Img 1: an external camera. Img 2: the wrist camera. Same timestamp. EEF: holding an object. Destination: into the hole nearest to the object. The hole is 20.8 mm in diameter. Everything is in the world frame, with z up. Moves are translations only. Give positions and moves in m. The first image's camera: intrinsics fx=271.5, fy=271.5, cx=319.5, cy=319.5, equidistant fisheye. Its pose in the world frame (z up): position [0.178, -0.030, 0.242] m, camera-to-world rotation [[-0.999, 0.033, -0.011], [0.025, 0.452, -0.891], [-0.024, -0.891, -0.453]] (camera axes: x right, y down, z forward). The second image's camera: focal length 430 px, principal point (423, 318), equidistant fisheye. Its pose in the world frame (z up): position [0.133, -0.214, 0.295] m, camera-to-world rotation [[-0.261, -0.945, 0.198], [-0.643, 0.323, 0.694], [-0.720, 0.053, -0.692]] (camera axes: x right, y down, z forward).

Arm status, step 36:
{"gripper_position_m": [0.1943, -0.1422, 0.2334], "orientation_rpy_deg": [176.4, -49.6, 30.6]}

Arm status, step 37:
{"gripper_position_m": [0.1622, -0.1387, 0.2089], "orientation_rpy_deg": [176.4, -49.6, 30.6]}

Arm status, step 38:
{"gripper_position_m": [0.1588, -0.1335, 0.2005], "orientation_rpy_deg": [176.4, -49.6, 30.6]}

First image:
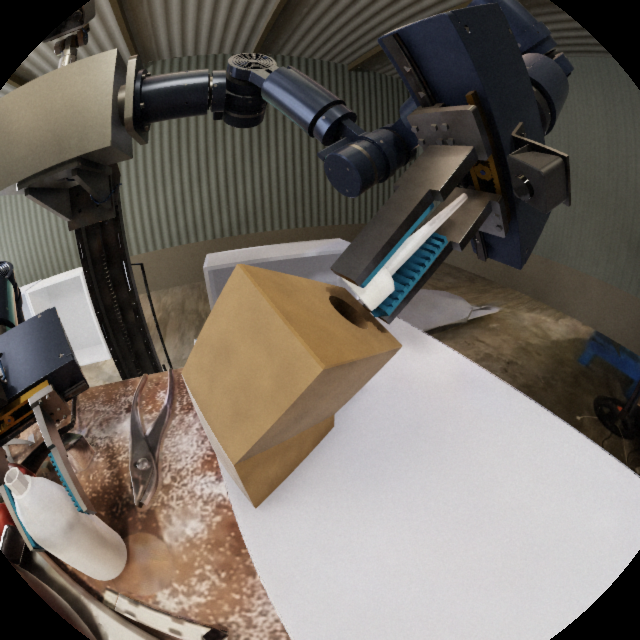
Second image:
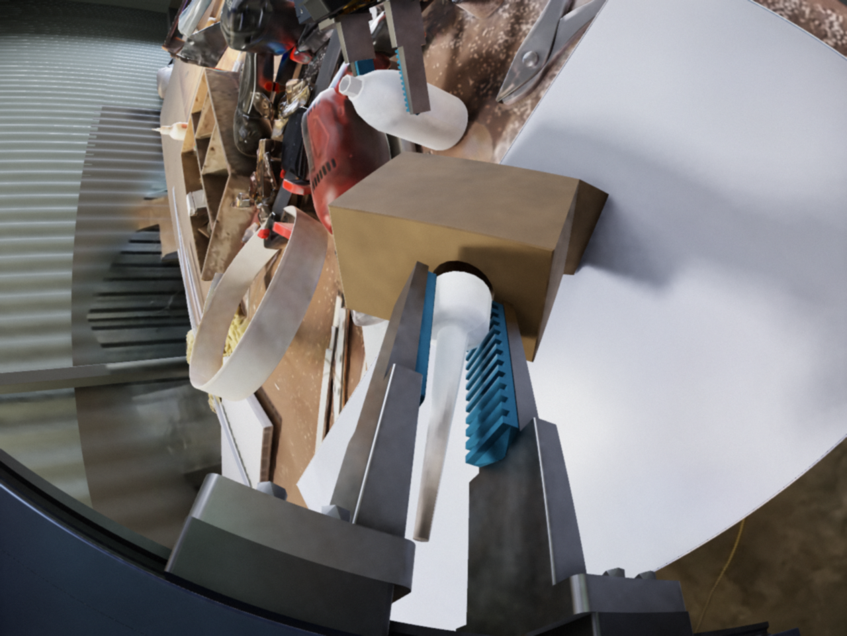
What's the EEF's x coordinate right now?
0.1588 m
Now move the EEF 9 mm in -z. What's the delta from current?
[0.0000, 0.0000, -0.0090]
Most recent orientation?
[176.4, -49.6, 30.6]
